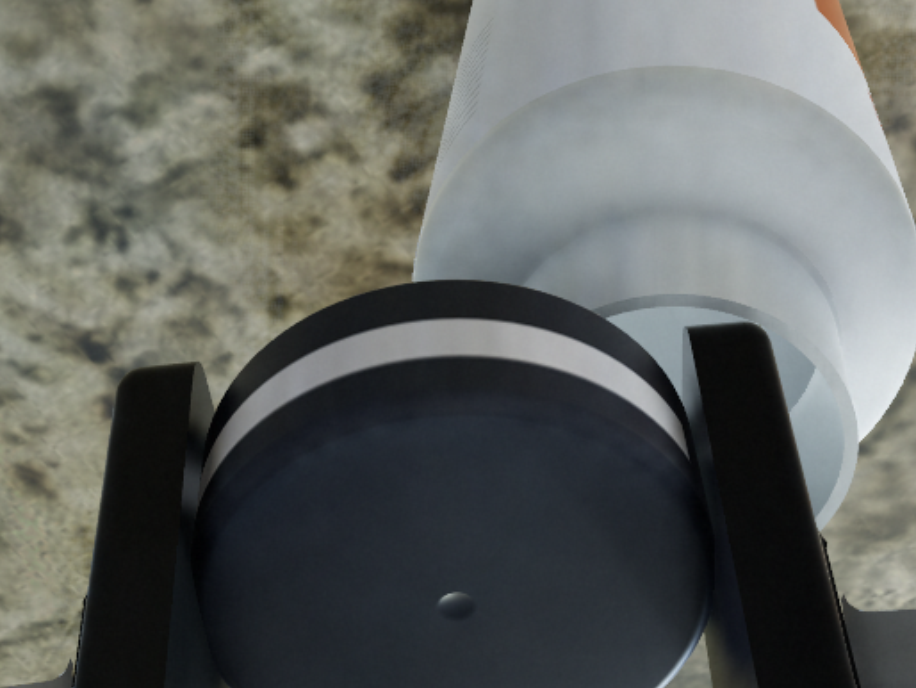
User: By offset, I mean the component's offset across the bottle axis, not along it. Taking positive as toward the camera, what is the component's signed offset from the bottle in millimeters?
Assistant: +2.0 mm

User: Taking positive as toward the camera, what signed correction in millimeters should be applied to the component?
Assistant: -2.0 mm

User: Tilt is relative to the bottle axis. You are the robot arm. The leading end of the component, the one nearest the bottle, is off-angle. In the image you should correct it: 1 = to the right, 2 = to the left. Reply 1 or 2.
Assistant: 1

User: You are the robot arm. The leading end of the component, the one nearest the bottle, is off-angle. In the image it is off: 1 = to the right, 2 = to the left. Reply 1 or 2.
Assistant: 2

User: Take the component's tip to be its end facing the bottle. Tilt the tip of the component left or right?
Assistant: Right

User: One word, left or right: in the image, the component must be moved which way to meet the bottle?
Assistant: right

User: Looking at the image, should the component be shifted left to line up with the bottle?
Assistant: No

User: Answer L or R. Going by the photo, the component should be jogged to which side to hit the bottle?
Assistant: R

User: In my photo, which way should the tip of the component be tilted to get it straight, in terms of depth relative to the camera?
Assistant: Away from the camera

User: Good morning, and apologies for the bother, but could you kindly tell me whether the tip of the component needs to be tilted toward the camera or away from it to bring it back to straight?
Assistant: Away

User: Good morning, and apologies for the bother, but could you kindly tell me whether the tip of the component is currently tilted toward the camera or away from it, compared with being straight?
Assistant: Toward
